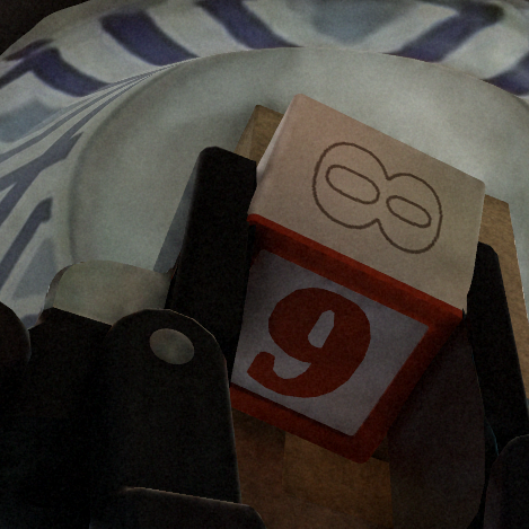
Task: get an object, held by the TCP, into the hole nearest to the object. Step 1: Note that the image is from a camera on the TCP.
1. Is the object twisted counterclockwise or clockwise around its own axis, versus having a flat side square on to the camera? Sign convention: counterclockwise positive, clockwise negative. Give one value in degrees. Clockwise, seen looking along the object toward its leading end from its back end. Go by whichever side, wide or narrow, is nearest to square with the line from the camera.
+10

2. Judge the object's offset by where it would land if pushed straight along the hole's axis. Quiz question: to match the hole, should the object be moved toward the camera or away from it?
Toward it

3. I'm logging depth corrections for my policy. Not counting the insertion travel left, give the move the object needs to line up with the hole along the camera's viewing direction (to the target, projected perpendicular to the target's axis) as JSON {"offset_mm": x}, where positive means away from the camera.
{"offset_mm": -0.9}

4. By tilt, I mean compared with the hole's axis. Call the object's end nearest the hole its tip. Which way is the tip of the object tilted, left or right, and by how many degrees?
Left, 2 degrees

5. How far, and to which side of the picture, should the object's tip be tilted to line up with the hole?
2° to the right

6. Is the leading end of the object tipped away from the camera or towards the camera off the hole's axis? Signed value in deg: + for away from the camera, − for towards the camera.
+5

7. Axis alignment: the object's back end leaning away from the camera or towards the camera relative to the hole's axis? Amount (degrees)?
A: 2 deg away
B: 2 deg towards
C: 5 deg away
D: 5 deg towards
D

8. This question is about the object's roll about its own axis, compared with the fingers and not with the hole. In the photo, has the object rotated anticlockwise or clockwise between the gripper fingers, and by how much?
It has rotated 8° clockwise between the fingers.

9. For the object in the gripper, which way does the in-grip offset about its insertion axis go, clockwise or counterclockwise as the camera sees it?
clockwise

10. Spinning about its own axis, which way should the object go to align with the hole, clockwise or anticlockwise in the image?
It should go anticlockwise.
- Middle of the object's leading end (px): [287, 347]
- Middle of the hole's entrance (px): [388, 441]
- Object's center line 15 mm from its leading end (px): [332, 273]
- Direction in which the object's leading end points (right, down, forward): [-0.42, 0.70, 0.58]
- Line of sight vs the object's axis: 48 deg
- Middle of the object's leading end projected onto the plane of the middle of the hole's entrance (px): [275, 367]
